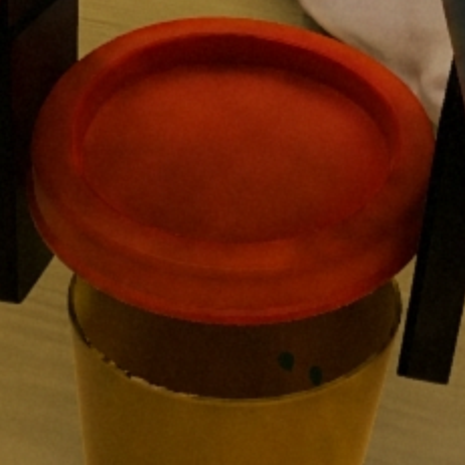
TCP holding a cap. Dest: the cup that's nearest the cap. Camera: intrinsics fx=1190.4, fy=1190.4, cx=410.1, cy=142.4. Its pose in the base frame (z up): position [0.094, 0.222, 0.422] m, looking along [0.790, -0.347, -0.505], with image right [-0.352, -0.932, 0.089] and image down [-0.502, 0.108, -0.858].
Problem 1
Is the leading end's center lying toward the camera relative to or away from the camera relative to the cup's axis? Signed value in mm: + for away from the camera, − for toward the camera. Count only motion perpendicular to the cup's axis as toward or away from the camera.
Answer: -0.4
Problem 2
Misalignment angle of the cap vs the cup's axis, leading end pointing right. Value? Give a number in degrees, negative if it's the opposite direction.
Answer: 1
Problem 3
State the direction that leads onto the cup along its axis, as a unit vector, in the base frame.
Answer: [0.00, 0.00, -1.00]
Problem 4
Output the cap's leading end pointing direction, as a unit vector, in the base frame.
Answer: [0.15, -0.06, -0.99]
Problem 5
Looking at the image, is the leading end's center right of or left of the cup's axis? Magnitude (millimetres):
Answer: Left, 0.1 mm
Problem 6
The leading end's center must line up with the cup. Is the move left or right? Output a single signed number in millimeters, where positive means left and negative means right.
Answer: -0.1
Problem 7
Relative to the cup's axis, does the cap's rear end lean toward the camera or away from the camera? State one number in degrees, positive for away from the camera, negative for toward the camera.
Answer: -9
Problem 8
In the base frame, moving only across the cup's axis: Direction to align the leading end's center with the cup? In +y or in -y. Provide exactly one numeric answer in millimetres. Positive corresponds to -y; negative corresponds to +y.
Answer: 0.2
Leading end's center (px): (237, 173)
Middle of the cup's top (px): (236, 289)
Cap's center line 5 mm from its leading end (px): (237, 143)
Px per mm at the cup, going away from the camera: 4.5
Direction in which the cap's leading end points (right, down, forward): [-0.08, 0.76, 0.64]
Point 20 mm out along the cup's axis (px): (238, 166)
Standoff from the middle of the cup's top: 19.2 mm
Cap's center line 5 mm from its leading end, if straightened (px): (238, 140)
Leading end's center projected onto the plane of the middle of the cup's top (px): (235, 291)
